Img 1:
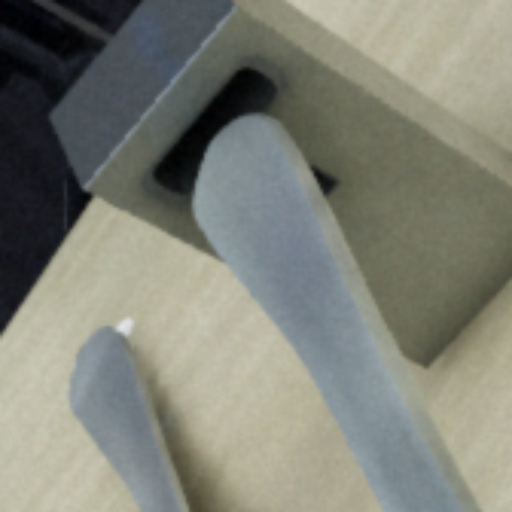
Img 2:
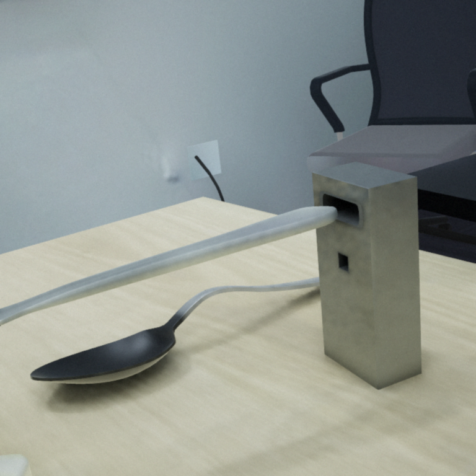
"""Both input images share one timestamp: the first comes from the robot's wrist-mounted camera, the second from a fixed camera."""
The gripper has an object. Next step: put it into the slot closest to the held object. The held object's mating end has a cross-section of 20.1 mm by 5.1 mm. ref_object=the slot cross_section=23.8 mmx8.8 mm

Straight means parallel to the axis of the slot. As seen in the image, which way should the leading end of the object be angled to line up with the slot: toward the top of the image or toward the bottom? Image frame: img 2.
bottom
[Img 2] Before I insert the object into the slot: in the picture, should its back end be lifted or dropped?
Lifted
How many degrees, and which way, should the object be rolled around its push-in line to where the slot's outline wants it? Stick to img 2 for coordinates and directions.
7° clockwise.
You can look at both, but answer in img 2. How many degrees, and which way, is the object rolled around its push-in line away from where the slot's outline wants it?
7° counterclockwise.
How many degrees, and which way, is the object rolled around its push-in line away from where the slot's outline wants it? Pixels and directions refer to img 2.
7° counterclockwise.
